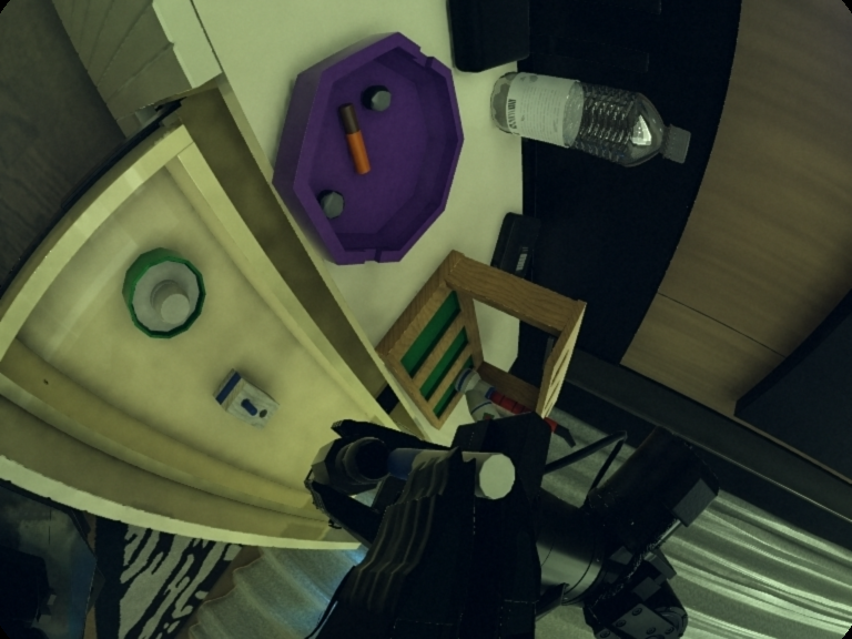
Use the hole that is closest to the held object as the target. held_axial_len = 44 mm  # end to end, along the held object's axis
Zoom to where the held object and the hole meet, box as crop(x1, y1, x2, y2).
crop(330, 390, 480, 540)
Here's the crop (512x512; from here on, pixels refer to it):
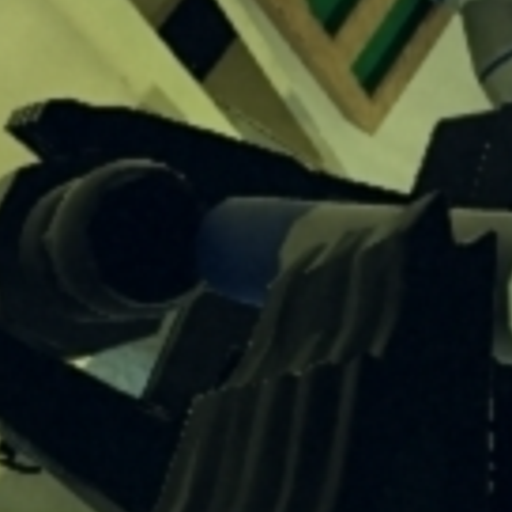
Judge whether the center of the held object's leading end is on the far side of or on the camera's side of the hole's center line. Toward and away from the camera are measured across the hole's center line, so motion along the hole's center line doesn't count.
Far side
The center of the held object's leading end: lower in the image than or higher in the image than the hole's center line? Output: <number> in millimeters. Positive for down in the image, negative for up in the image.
+3
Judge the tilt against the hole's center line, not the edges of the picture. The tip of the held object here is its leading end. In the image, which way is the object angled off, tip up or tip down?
Tip up
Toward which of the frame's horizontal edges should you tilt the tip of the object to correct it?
Toward the bottom edge
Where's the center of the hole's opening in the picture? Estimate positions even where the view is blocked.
[149, 235]
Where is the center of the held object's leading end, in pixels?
[237, 247]
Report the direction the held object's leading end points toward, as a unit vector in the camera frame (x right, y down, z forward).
[-0.48, 0.28, 0.83]
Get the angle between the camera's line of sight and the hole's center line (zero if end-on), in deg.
19
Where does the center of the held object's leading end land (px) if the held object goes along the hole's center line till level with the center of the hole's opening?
[227, 249]
